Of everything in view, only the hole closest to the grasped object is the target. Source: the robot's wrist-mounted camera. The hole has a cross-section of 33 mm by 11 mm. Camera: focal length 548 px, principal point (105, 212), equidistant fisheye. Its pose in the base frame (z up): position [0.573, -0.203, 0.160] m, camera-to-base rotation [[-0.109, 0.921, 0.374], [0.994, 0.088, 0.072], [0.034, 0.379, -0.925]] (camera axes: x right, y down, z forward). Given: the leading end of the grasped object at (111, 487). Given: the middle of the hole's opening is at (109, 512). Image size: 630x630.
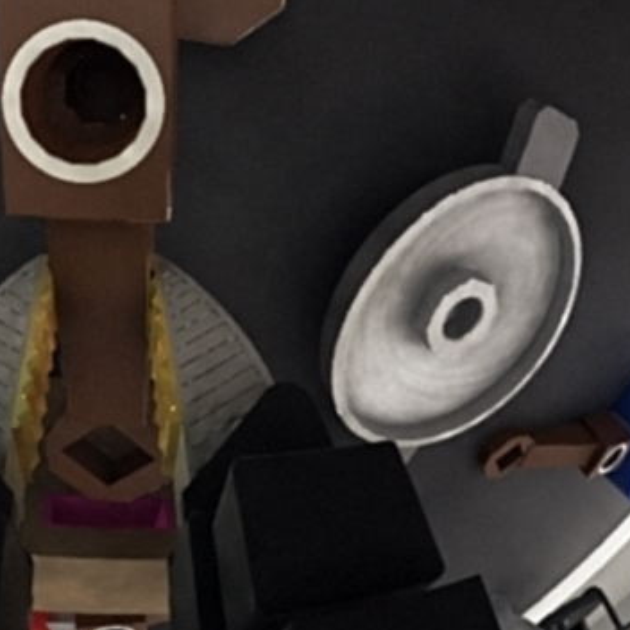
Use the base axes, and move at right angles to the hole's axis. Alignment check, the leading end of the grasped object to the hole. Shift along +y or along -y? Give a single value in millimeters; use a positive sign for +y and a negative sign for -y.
0.8

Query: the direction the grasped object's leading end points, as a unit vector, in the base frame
[0.99, 0.12, 0.04]

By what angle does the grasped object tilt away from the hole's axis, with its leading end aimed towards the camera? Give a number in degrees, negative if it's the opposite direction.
1

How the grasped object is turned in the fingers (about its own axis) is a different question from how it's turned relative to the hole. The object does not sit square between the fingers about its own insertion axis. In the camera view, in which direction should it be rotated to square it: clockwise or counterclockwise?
Counterclockwise

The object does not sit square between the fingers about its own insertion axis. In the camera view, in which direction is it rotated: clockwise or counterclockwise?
Clockwise

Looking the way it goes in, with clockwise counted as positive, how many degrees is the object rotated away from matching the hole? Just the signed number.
+11

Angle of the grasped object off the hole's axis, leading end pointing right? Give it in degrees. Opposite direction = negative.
7

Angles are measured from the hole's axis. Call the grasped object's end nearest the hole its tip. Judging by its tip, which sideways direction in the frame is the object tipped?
Right

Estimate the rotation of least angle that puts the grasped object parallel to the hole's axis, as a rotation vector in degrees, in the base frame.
[0, 3, -7]
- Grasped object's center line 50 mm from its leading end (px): (110, 339)
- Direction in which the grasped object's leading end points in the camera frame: [0.01, 0.94, 0.34]
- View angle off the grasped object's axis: 42°
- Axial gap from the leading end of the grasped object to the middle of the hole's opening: 11.9 mm
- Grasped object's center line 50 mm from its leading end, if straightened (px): (137, 345)
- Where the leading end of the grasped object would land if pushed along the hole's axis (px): (106, 512)
